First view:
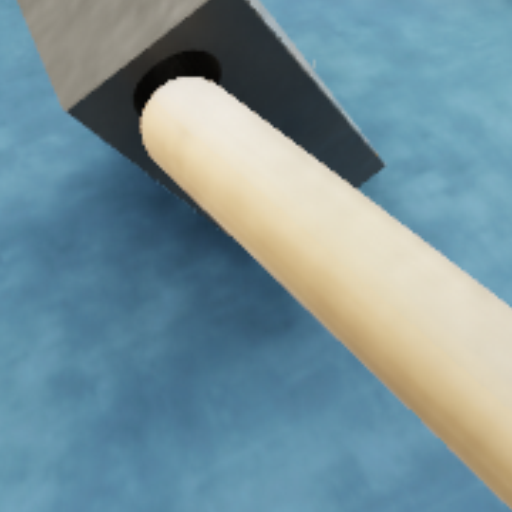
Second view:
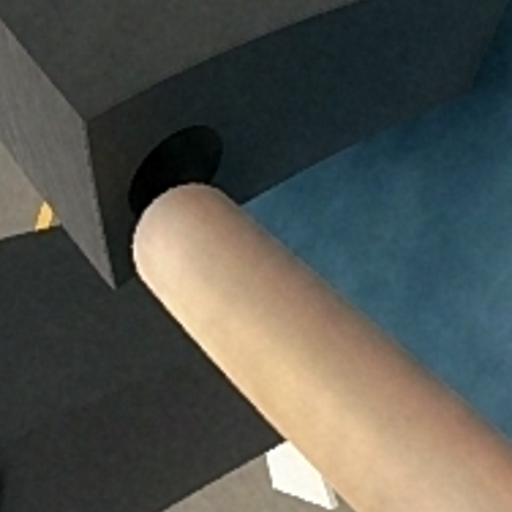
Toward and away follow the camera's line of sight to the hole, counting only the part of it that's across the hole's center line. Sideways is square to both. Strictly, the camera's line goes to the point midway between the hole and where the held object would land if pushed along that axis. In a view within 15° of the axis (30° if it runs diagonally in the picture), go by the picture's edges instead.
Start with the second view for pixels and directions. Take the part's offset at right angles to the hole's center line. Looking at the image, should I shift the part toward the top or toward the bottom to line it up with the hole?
Shift it toward the top of the image.
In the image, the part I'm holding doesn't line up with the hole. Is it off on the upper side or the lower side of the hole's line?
lower
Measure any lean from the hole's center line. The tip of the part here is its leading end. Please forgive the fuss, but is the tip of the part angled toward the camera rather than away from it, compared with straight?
No
